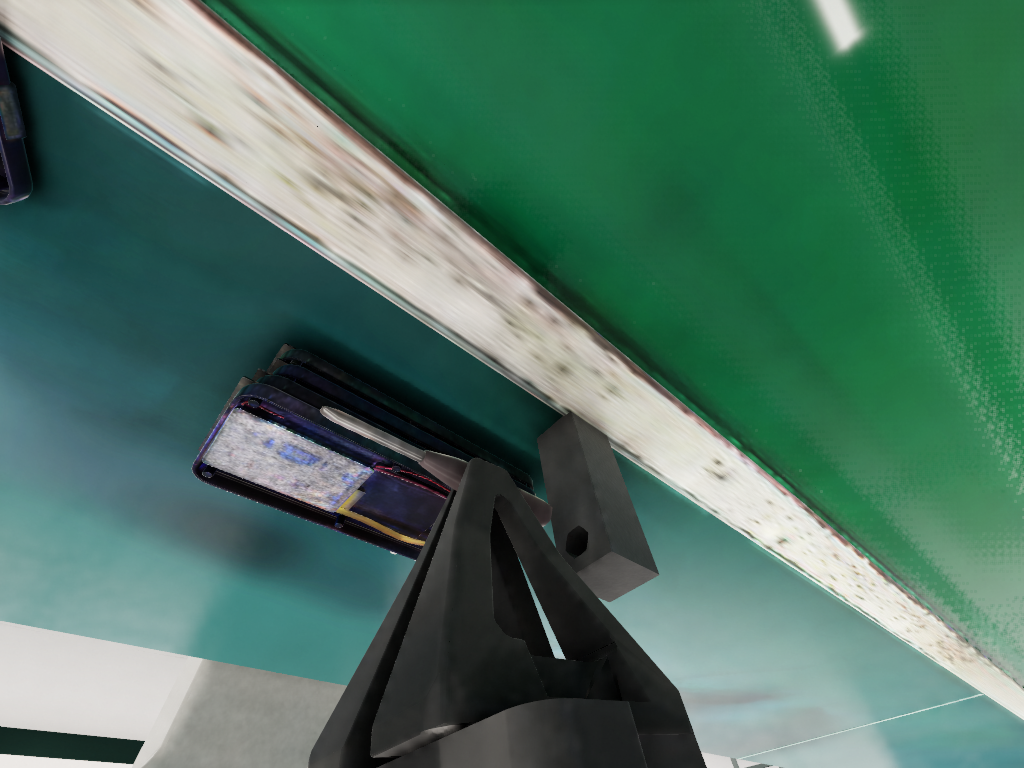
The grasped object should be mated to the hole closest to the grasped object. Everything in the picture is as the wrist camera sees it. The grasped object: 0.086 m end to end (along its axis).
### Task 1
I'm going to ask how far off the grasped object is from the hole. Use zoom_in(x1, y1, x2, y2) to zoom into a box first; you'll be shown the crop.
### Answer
zoom_in(500, 480, 600, 580)
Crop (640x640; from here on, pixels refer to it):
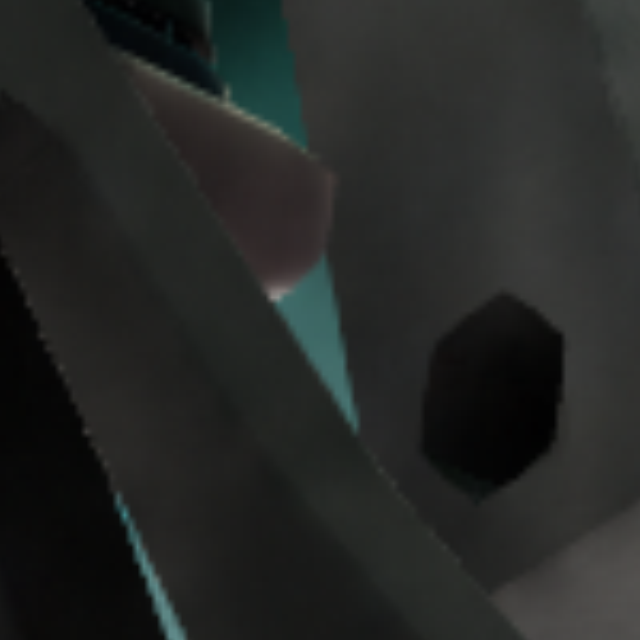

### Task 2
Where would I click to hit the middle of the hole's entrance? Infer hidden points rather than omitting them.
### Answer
(491, 394)

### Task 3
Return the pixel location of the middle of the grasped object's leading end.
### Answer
(294, 231)

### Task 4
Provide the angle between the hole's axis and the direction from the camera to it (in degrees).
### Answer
46

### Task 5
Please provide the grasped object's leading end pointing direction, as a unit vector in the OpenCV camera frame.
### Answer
[0.76, 0.49, 0.43]

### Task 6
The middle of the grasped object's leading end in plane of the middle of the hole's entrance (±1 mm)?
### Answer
no

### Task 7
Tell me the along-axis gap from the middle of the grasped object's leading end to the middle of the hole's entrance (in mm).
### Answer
12

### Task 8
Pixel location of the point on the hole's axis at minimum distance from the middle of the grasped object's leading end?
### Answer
(336, 319)

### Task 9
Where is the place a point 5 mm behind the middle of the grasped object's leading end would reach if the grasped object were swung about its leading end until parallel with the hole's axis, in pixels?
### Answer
(231, 199)

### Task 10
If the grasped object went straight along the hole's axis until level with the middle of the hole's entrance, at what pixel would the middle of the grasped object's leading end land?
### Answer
(443, 305)

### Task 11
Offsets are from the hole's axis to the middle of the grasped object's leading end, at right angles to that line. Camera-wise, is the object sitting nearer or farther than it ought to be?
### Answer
farther

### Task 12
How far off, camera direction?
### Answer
6 mm too far from the camera.
